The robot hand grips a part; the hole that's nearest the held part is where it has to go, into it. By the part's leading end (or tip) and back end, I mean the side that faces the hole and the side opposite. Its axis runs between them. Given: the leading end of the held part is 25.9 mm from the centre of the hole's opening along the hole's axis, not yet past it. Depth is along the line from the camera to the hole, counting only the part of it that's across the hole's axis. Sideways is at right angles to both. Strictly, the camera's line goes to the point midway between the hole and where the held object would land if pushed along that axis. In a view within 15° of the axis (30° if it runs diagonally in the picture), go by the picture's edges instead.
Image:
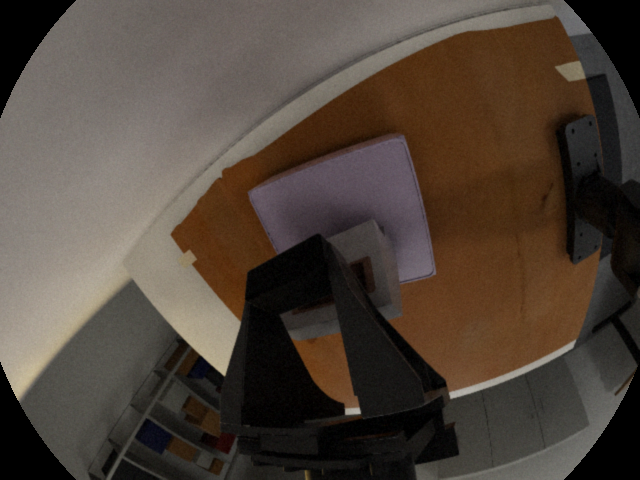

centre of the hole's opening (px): (329, 287)
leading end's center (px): (308, 288)
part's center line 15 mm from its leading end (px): (292, 277)
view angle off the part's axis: 44 degrees
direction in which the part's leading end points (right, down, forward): [0.55, 0.53, 0.65]
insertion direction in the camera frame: [0.54, 0.54, 0.65]
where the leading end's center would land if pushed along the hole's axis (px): (332, 304)
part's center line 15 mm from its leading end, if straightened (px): (292, 277)
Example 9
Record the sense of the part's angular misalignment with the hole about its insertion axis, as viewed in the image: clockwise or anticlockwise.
anticlockwise
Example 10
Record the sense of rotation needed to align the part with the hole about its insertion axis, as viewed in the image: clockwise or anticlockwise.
clockwise
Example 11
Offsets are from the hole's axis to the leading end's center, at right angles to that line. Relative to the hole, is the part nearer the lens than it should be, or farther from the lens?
Nearer
